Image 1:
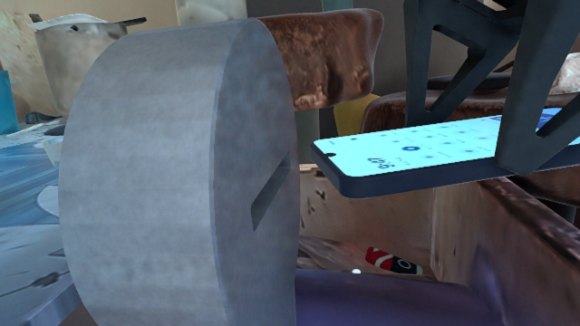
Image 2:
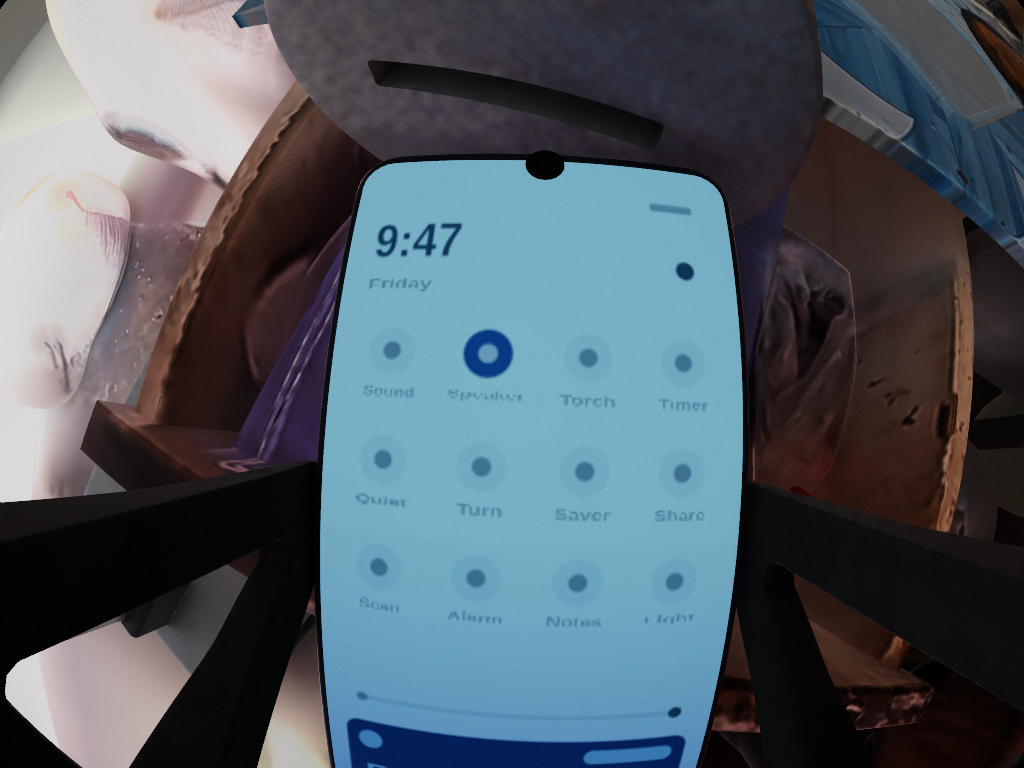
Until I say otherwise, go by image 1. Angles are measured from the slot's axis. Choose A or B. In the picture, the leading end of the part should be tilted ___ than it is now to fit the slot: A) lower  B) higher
B
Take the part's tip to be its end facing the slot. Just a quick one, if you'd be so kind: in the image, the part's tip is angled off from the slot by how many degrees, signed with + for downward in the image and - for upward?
+7°
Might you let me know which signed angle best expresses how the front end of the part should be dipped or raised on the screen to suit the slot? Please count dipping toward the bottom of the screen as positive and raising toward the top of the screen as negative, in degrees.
-7°
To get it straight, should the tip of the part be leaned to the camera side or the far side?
Lean it 17° to the far side.
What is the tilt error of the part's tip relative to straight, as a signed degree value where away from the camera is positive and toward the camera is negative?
-17°
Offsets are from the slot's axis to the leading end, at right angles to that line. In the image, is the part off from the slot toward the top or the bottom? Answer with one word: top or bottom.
top
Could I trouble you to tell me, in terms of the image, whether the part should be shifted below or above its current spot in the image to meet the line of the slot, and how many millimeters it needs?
Below, 7 mm
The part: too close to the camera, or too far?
Too far
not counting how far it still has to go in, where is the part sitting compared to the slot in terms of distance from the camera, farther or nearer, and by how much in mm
farther, 14 mm
